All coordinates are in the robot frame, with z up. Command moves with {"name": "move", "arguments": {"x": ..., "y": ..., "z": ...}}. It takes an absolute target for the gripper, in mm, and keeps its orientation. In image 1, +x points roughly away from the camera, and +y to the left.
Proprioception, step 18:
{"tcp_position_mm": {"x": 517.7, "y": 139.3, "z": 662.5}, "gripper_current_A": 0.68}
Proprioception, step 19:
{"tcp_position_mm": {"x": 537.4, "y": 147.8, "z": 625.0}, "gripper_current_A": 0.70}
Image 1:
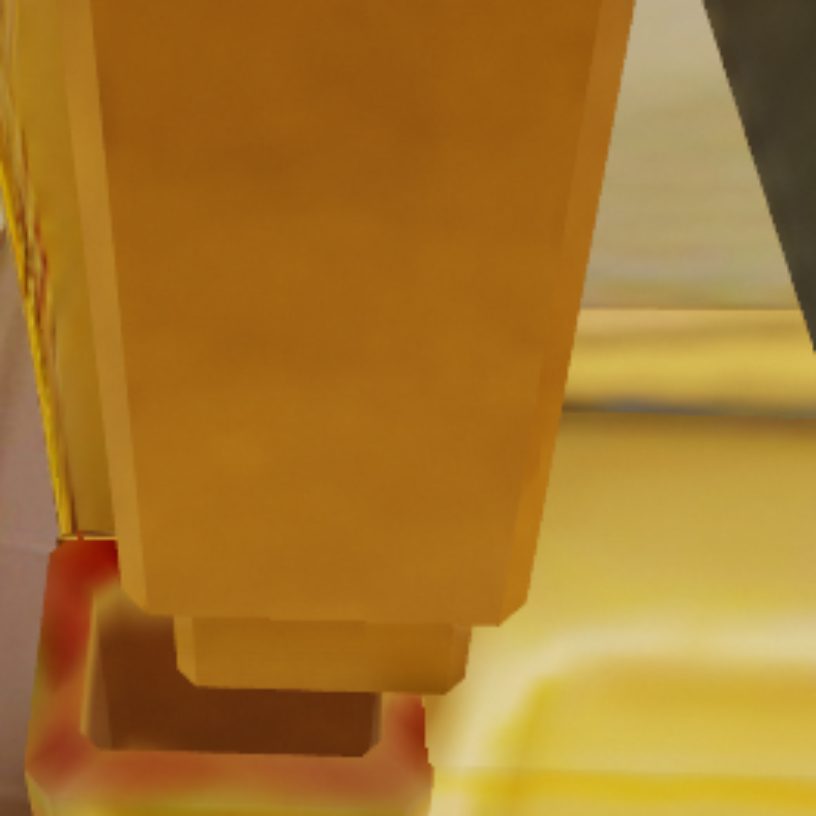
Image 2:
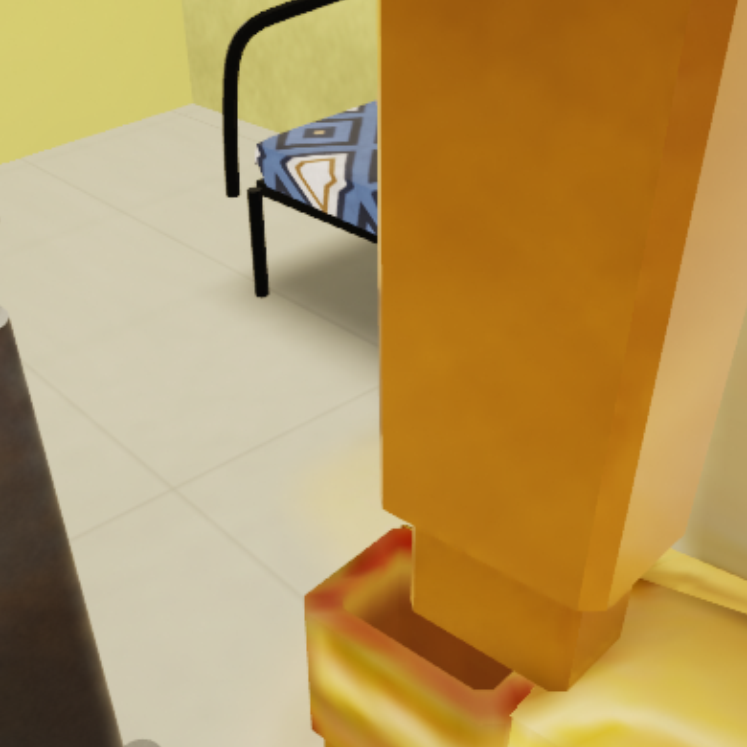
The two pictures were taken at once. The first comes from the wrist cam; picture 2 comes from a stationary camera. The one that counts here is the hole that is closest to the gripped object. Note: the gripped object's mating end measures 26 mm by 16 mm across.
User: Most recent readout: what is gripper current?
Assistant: 0.70 A
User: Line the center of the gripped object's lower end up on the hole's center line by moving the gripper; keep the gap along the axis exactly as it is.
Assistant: {"name": "move", "arguments": {"x": 531.2, "y": 155.0, "z": 625.0}}
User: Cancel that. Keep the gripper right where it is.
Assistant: {"name": "move", "arguments": {"x": 537.4, "y": 147.8, "z": 625.0}}
